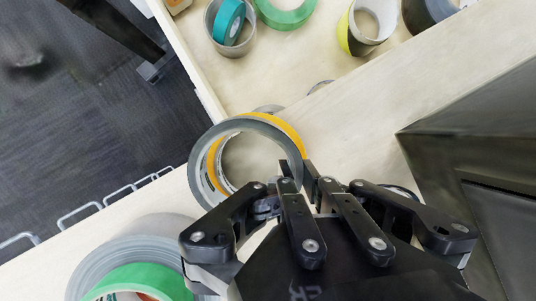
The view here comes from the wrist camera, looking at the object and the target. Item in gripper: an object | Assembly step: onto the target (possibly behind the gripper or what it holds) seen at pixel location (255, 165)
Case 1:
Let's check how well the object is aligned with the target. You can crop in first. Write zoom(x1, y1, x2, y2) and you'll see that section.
zoom(90, 50, 330, 290)
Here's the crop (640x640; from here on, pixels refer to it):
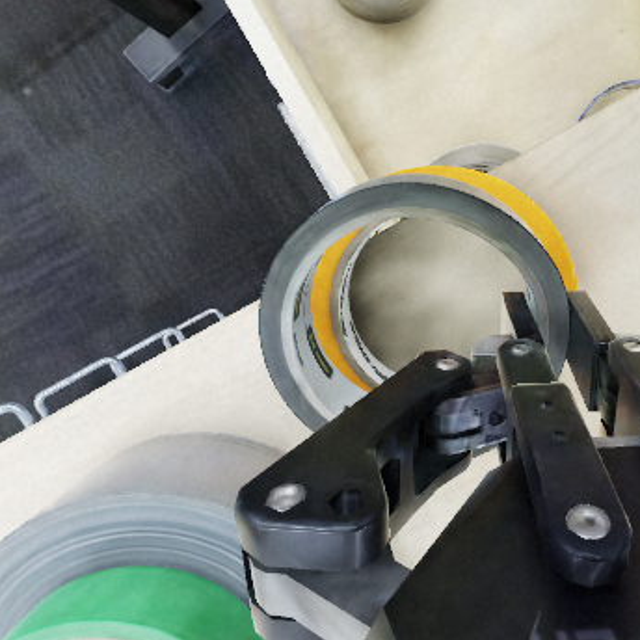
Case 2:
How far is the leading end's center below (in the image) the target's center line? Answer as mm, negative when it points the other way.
-2.3
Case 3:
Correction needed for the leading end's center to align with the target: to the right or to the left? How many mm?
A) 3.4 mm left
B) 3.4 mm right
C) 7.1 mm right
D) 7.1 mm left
C
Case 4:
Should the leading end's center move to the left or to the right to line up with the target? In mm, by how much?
Right, 7.1 mm
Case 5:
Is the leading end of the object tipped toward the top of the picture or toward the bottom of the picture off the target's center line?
Up
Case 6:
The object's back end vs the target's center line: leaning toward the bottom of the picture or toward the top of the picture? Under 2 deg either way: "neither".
Down
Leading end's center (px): (420, 309)
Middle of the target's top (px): (440, 307)
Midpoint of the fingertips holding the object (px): (545, 319)
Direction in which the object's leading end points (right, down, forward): [-0.06, -0.29, 0.95]
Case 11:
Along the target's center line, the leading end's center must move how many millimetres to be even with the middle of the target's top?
Unclear from nearly end-on: roughly 3 to 24 mm. A side view would help.
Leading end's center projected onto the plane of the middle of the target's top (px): (421, 301)
